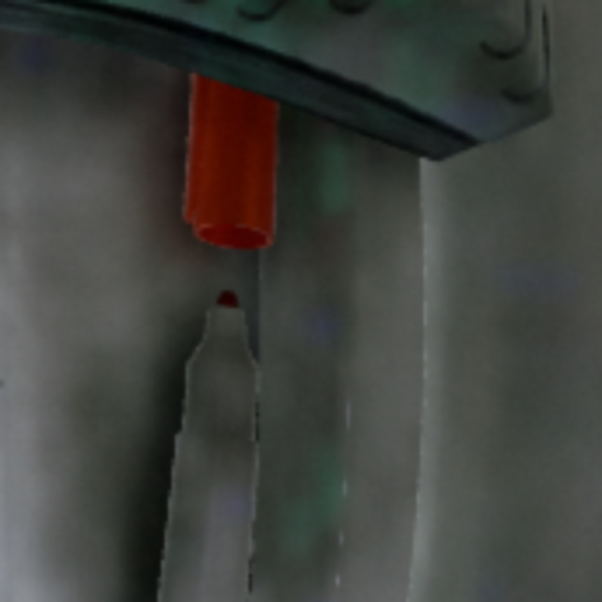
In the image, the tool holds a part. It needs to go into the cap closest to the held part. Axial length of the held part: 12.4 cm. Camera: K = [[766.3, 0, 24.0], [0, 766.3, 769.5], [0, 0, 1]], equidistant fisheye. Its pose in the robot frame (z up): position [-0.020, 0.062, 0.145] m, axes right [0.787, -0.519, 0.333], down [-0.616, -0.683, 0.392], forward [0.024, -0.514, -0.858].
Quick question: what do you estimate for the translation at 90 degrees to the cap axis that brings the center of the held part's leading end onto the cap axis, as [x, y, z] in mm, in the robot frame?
[1.0, -0.8, -1.5]
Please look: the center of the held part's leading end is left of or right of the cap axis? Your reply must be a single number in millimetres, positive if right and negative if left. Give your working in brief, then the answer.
Leading end at (227, 291), cap at (233, 236)
Gap along the axis ≈ 12.6 mm
Pushed straight in, it lands at (232, 233)
Its miss has a component of 1.6 px left
Scale that way ≈ 5.14 px/mm
Offset = 1.6 / 5.14 = 0.3 mm
Answer: -0.3
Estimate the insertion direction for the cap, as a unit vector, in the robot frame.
[0.62, 0.78, -0.01]
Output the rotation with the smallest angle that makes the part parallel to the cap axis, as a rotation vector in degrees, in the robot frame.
[1, -1, -1]
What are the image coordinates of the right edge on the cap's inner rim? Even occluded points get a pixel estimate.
(269, 241)
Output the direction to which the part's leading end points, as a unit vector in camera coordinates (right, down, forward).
[0.06, -0.93, -0.37]
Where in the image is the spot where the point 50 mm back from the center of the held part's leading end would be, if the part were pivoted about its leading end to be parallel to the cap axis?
(202, 537)
